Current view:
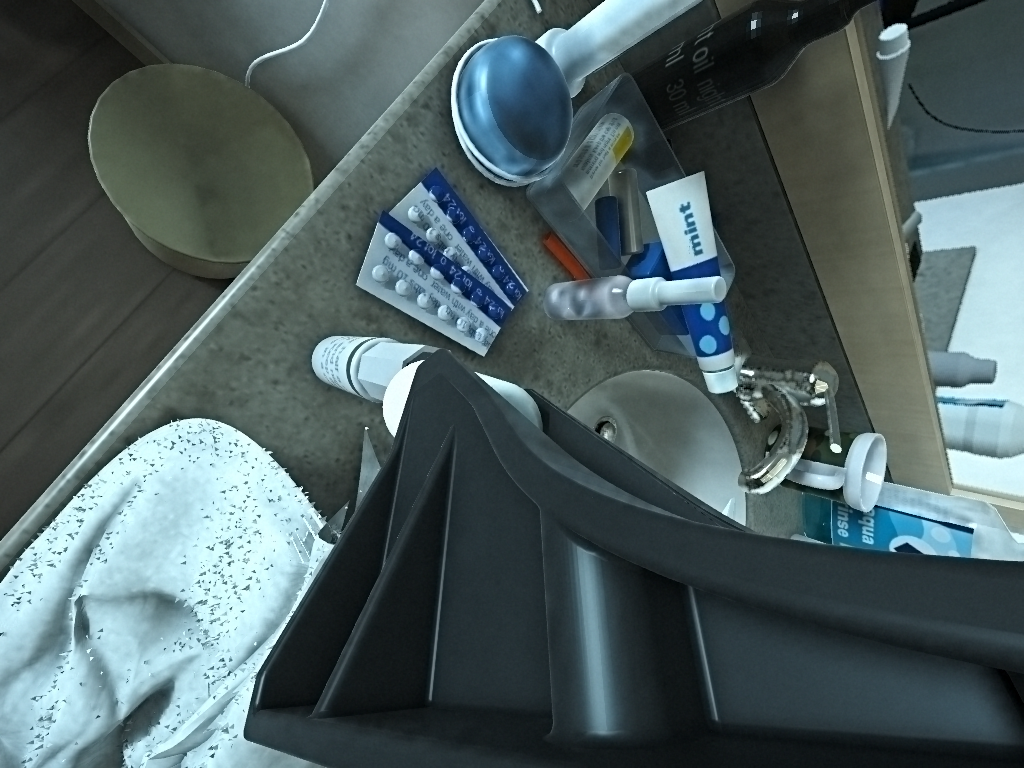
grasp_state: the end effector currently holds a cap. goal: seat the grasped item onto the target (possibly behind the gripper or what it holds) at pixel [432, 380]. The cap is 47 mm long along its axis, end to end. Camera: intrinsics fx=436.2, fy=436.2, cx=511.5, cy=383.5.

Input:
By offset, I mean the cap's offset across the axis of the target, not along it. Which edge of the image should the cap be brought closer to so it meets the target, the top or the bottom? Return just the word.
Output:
top
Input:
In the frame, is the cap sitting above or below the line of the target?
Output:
Below
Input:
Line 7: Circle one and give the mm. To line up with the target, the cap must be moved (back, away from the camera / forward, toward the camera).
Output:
Back, away from the camera, 2 mm
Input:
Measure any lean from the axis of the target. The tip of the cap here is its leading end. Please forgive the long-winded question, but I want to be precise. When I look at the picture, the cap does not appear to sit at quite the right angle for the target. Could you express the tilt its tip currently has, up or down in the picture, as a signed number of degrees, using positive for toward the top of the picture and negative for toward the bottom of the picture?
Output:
+5°
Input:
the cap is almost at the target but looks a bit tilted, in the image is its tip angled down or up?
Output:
its tip is angled up.
